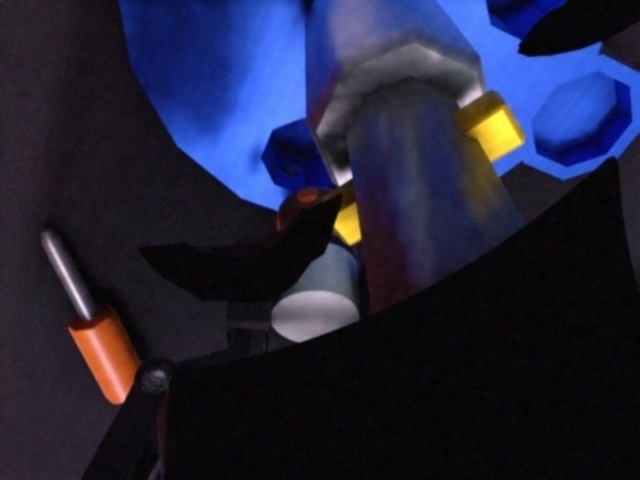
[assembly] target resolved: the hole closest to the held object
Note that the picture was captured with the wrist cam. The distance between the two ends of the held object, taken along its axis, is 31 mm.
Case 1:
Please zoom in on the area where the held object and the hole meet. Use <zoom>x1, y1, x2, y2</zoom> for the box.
<zoom>210, 80, 510, 380</zoom>
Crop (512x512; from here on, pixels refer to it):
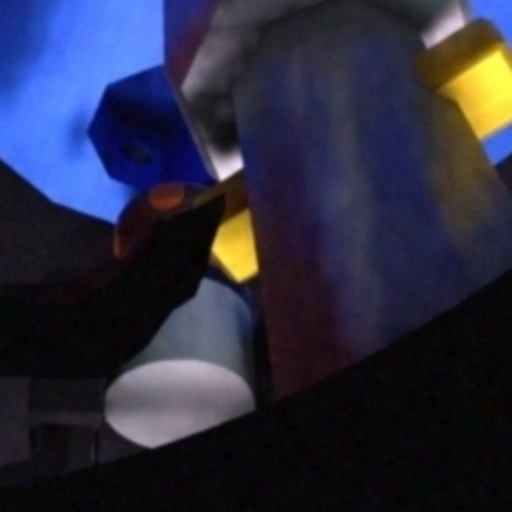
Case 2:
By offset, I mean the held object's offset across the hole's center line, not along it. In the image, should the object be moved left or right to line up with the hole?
Left
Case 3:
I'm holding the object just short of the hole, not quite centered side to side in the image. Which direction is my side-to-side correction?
Leftward.
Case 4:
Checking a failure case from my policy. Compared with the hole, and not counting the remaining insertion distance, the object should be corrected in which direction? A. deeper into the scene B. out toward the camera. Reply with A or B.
B
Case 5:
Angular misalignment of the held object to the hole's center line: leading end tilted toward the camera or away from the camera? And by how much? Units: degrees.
toward, 10 deg
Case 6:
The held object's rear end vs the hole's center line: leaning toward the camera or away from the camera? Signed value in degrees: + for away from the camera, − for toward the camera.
10
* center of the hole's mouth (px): (161, 132)
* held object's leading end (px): (180, 225)
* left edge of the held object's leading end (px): (115, 226)
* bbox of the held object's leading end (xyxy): [115, 176, 245, 270]
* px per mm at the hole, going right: 7.4
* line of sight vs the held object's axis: 43 deg
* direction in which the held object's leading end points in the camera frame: [0.00, -0.72, 0.69]
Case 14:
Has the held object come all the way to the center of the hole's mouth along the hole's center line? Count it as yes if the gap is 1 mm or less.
no
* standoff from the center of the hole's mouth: 5.5 mm
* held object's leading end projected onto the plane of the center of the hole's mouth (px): (179, 204)
